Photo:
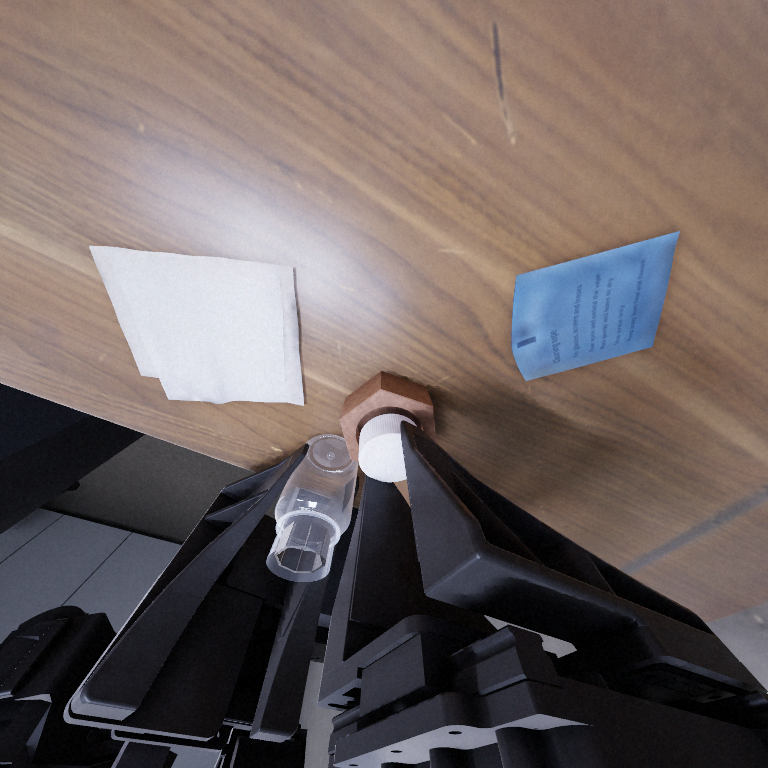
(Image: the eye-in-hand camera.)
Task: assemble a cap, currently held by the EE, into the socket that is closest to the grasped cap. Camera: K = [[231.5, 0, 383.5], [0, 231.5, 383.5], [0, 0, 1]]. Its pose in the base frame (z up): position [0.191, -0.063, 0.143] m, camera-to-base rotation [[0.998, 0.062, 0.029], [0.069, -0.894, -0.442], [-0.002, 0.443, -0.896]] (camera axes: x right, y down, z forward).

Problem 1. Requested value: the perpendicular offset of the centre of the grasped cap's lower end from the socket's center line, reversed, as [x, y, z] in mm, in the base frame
[0.0, 0.0, 0.0]
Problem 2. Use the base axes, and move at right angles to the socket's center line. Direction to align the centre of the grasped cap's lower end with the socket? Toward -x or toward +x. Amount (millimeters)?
0.0 mm
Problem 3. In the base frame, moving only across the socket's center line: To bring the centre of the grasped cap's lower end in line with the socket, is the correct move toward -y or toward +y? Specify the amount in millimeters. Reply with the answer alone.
0.0 mm
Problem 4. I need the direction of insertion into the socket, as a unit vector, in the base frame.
[0.00, 0.00, -1.00]
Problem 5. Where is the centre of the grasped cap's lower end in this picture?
(389, 438)
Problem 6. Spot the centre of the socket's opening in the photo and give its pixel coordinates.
(389, 435)
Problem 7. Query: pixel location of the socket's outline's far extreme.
(390, 460)
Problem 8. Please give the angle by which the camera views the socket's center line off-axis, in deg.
39
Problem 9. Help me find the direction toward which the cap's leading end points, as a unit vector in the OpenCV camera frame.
[-0.05, -0.47, 0.88]
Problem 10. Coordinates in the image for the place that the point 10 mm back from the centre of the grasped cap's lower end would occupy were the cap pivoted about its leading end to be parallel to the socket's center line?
(390, 449)
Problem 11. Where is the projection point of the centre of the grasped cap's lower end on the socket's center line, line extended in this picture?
(389, 438)
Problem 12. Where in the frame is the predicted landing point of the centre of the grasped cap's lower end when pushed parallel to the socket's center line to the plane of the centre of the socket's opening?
(389, 435)
